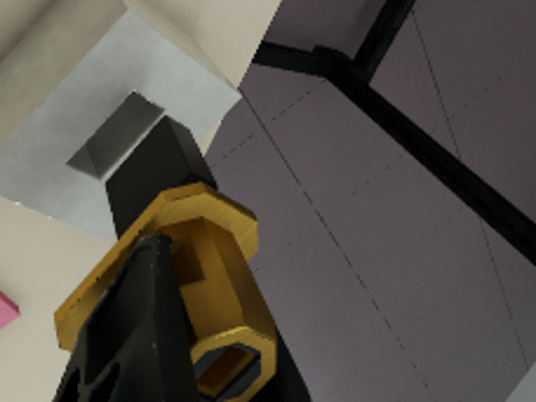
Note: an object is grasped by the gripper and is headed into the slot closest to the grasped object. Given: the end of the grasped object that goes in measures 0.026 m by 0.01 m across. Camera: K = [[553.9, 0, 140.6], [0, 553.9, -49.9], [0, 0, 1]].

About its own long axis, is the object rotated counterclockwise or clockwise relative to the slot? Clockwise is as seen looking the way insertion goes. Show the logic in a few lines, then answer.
Across its leading end, its midline runs from [115, 190] to [177, 119]
Matched to the slot, that would run from [113, 189] to [179, 121]
So it's rolled about 4° counterclockwise
Answer: Counterclockwise
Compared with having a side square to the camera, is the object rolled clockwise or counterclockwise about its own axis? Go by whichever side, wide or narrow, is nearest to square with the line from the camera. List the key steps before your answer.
Across its leading end, its midline runs from [115, 190] to [177, 119]
Square to the camera, that would run from [100, 173] to [191, 137]
So it's rolled about 34° counterclockwise
Answer: Counterclockwise
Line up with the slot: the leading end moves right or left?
Left
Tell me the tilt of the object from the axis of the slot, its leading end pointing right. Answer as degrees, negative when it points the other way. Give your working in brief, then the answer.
Leading end at [146, 155]
50 mm back along its center line: [209, 335]
If it were straight, that would be at [241, 338]
The difference has a component of 27.3 px left
At about 5.47 px/mm, that's 27.3 / 5.47 = 5.0 mm
Its back end leans asin(5.0 / 50) = 6° that way, so its leading end points right
Answer: 6
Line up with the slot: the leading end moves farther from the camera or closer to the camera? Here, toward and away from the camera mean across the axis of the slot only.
Farther
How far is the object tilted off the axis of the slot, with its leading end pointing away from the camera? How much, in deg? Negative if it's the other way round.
7
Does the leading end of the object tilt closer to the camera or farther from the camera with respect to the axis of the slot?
Farther
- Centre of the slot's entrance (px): [116, 136]
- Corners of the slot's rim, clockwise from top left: [134, 90], [164, 109], [99, 180], [66, 164]
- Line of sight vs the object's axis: 41°
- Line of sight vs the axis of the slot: 45°
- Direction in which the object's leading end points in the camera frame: [-0.22, -0.32, 0.92]
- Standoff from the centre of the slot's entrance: 18.7 mm
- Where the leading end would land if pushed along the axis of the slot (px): [123, 111]
